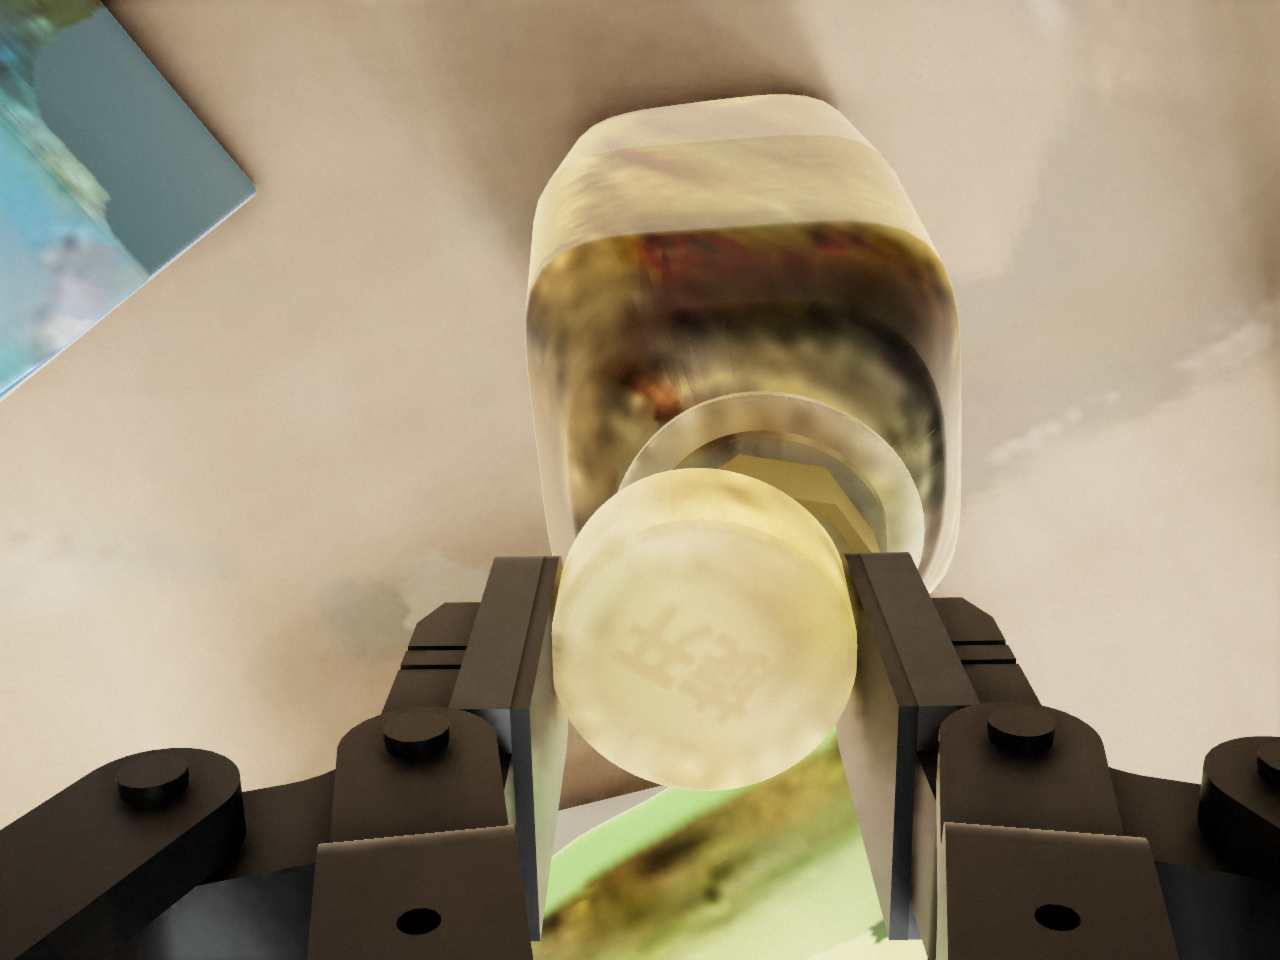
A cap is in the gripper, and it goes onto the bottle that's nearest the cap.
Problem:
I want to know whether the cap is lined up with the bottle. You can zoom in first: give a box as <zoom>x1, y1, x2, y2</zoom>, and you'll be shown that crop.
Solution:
<zoom>470, 380, 1050, 960</zoom>
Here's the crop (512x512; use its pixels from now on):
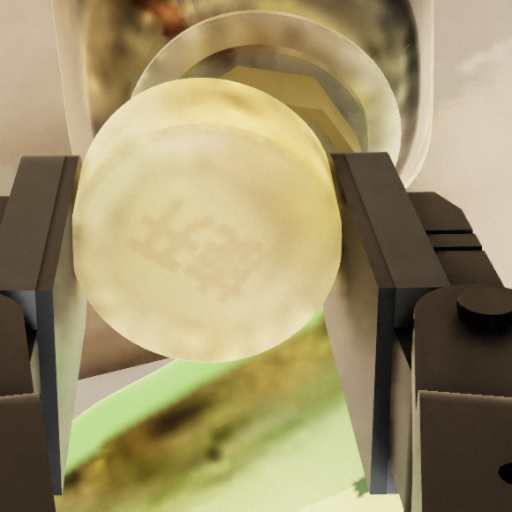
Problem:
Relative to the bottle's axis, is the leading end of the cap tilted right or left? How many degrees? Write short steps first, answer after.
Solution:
Leading end at (204, 193)
10 mm back along its center line: (209, 228)
If it were straight, that would be at (207, 233)
The difference has a component of 3.1 px right
At about 9.03 px/mm, that's 3.1 / 9.03 = 0.3 mm
Its back end leans asin(0.3 / 10) = 2° that way, so its leading end points left
Answer: Left, 2 degrees
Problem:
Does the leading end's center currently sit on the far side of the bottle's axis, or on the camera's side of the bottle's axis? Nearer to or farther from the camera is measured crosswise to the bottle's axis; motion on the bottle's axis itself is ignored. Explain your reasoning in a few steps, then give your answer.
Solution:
Leading end at (204, 193), bottle at (264, 192)
Gap along the axis ≈ 2.1 mm
Pushed straight on, it lands at (204, 185)
Its miss has a component of 12.3 px towards the camera
Scale that way ≈ 7.52 px/mm
Offset = 12.3 / 7.52 = 1.6 mm
Answer: Camera's side
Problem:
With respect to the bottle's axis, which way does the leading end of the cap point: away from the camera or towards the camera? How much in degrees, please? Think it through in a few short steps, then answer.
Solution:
Leading end at (204, 193)
10 mm back along its center line: (209, 228)
If it were straight, that would be at (207, 233)
The difference has a component of 5.2 px towards the camera
At about 8.01 px/mm, that's 5.2 / 8.01 = 0.6 mm
Its back end leans asin(0.6 / 10) = 3° that way, so its leading end points away from the camera
Answer: Away, 3 degrees
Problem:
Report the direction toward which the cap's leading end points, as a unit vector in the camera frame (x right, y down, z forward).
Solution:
[-0.01, -0.31, 0.95]
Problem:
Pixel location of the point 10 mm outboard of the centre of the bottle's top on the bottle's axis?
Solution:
(270, 231)
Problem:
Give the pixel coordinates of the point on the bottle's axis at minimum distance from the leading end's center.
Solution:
(265, 199)
